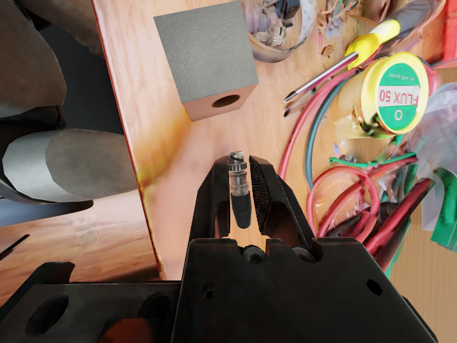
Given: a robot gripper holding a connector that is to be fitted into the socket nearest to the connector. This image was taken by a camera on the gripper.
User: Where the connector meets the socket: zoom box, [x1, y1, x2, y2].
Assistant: [140, 80, 330, 270]
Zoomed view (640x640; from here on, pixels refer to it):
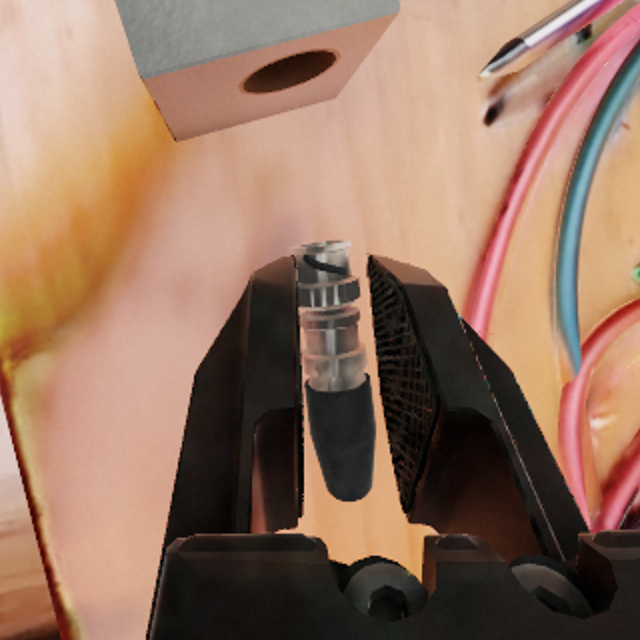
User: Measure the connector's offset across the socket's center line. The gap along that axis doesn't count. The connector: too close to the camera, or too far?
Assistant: Too close
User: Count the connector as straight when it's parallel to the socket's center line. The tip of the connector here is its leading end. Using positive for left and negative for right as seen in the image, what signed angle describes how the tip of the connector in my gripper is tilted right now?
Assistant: -9°
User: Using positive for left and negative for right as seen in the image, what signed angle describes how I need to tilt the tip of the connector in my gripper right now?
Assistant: 9°
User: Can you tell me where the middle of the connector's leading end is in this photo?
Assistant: (320, 243)
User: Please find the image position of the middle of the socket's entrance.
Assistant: (289, 73)
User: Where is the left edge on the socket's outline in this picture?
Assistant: (243, 89)
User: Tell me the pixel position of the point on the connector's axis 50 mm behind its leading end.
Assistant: (346, 455)
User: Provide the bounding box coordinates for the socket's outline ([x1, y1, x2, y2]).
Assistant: [242, 50, 335, 93]
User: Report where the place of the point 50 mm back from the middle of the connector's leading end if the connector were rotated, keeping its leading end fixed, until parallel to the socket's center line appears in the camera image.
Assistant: (379, 451)
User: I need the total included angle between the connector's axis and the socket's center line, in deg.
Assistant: 9°
